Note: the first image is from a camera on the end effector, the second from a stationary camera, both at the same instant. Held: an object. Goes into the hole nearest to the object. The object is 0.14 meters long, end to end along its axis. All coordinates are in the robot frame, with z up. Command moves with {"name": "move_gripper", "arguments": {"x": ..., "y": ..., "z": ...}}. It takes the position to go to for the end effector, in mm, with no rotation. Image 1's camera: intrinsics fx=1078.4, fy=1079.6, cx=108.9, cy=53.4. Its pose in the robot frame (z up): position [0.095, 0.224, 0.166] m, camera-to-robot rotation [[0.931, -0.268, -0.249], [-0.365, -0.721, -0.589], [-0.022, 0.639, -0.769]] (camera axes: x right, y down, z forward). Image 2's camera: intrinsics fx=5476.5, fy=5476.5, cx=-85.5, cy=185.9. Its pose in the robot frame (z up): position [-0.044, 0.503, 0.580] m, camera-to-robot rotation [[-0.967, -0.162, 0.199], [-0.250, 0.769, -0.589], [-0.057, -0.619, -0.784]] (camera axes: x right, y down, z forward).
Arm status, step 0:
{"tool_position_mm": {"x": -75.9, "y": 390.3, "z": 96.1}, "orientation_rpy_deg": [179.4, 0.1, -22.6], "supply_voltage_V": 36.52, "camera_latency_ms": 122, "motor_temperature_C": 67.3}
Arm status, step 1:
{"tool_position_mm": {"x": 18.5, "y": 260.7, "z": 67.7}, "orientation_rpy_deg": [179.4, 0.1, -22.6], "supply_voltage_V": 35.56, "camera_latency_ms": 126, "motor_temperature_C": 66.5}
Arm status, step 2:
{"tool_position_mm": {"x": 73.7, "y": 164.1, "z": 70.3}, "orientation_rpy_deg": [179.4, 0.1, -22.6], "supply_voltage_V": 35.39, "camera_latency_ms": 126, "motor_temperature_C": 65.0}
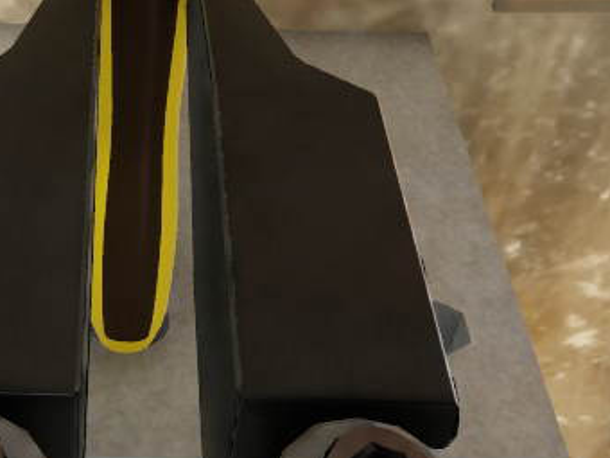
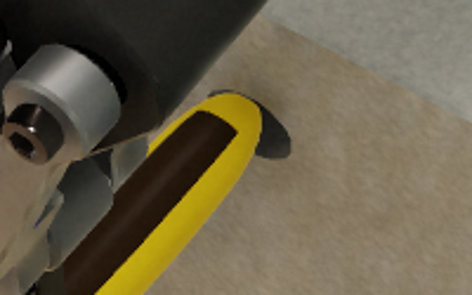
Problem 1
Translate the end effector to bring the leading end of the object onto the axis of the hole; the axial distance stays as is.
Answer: {"name": "move_gripper", "arguments": {"x": 74.0, "y": 164.0, "z": 65.2}}
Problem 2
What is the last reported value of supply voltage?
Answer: 35.39 V
